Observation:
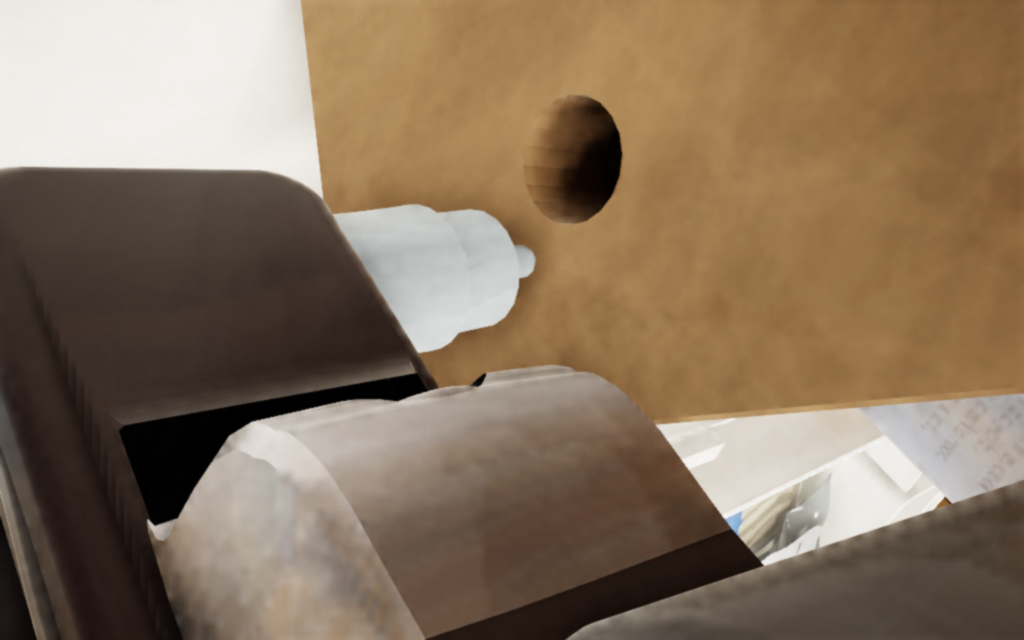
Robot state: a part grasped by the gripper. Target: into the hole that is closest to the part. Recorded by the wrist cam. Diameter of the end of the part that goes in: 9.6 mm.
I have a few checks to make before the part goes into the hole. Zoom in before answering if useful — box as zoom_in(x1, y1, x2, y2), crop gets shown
zoom_in(410, 0, 870, 460)
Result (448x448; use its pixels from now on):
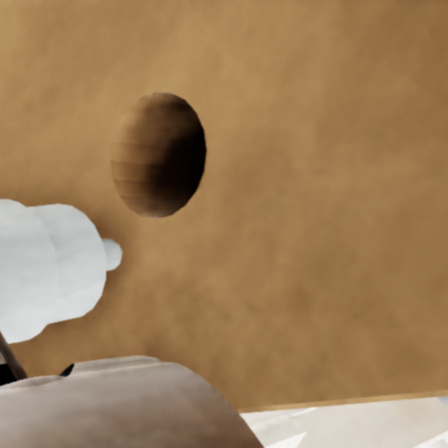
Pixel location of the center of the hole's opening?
[156, 155]
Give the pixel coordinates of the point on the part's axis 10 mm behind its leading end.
[34, 266]
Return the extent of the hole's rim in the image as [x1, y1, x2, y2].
[110, 91, 206, 219]
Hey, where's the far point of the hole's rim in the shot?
[110, 155]
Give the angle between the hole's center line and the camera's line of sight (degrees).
41.0
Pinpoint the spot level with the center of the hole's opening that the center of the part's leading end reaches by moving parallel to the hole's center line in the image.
[134, 253]
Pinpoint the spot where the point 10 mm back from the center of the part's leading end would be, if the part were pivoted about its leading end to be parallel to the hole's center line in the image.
[33, 252]
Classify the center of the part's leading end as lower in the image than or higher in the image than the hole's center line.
Lower
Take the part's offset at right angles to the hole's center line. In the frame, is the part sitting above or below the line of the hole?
Below
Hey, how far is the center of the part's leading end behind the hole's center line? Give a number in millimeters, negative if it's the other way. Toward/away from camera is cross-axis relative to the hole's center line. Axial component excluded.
2.0
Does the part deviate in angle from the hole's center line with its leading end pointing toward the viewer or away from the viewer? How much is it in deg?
1.0° away
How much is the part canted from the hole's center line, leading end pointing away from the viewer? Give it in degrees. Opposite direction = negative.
1.0
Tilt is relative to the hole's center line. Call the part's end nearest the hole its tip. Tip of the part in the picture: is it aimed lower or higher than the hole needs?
higher
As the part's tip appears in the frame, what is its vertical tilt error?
Tip tilted up
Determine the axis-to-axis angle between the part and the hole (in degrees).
6.4
